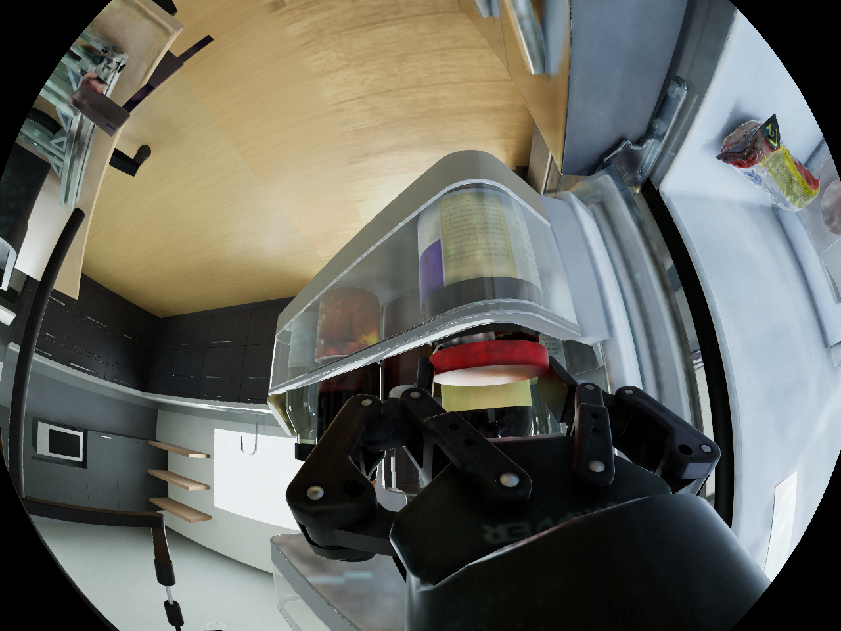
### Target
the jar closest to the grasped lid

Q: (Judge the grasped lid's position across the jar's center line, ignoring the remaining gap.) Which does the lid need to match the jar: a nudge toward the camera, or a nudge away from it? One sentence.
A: It needs a nudge toward the camera.
